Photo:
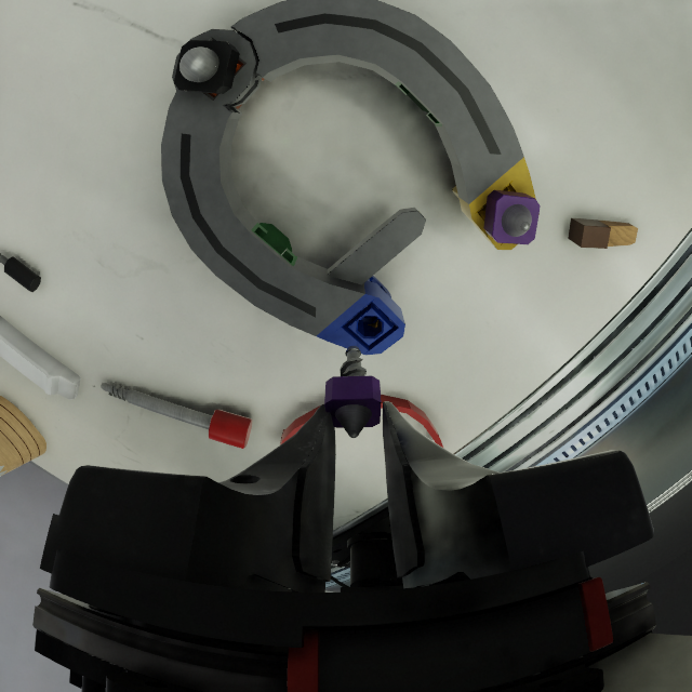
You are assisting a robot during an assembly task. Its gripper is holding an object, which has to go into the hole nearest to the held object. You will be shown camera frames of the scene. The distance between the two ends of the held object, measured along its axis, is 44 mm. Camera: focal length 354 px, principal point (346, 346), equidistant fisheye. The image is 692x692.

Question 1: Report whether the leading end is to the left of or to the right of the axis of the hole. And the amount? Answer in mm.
8 mm left
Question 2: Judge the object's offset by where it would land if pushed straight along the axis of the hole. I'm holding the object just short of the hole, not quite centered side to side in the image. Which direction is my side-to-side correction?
Rightward.
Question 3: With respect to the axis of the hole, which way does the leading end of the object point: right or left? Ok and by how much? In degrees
1 deg right
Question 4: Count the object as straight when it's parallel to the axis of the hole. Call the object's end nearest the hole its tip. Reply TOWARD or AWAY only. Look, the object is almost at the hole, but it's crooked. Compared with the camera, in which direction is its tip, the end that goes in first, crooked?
TOWARD
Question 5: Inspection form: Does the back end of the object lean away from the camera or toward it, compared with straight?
The back end leans 12° away from the camera.
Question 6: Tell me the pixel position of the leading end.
(353, 349)
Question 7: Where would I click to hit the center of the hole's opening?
(370, 327)
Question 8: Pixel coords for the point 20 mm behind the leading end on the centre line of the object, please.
(353, 385)
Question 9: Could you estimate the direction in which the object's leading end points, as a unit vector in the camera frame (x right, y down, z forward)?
[0.01, -0.73, 0.68]
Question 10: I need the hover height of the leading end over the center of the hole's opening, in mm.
18
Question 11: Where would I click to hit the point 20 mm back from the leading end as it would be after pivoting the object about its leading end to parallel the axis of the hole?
(353, 378)
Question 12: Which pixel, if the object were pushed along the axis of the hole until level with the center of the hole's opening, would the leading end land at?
(352, 327)
